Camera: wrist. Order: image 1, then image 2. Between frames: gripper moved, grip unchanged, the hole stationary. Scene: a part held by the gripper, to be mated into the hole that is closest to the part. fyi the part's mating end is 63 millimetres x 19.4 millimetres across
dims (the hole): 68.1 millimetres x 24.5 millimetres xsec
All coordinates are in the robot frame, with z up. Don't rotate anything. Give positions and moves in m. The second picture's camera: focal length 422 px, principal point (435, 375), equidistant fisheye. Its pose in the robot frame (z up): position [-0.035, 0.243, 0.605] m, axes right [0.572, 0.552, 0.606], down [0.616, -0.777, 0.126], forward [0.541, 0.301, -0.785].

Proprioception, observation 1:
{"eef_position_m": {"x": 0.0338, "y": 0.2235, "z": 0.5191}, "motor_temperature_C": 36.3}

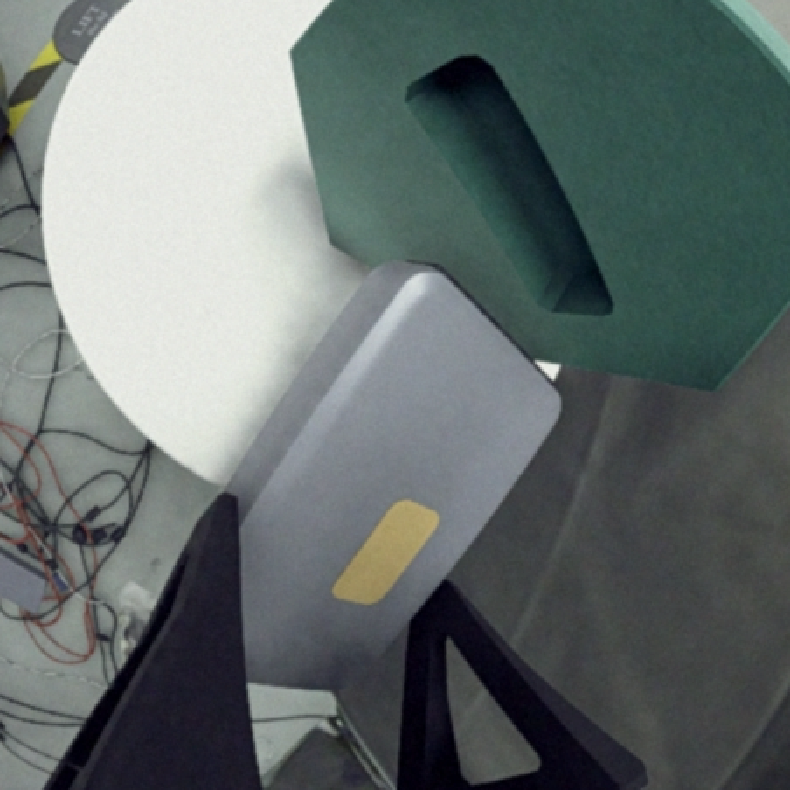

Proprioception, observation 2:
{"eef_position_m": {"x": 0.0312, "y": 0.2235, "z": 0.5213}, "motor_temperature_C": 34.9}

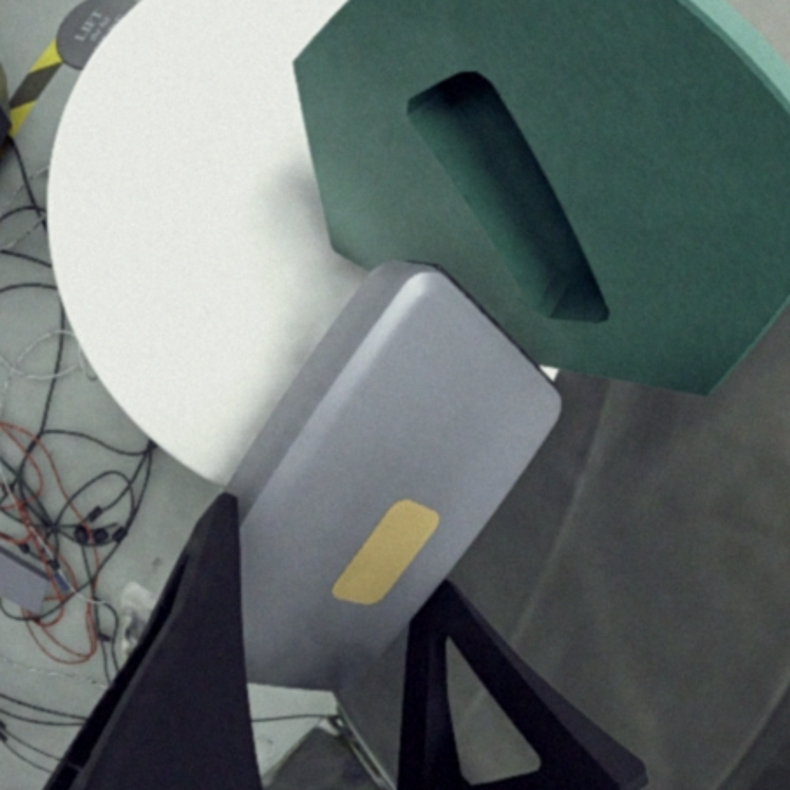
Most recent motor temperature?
34.9 C
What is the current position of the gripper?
{"x": 0.0312, "y": 0.2235, "z": 0.5213}
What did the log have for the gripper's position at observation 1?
{"x": 0.0338, "y": 0.2235, "z": 0.5191}
